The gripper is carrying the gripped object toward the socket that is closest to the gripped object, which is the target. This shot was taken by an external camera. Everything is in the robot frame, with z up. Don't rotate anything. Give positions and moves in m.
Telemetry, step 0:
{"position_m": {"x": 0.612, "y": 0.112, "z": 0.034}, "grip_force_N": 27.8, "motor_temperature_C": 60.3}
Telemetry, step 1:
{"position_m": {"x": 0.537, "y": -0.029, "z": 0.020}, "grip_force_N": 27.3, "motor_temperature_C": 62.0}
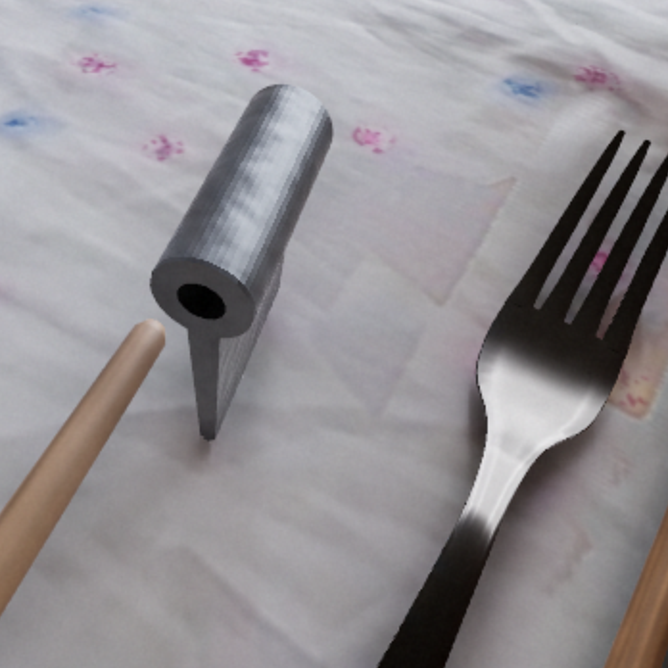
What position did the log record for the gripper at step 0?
{"x": 0.612, "y": 0.112, "z": 0.034}

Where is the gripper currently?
{"x": 0.537, "y": -0.029, "z": 0.020}
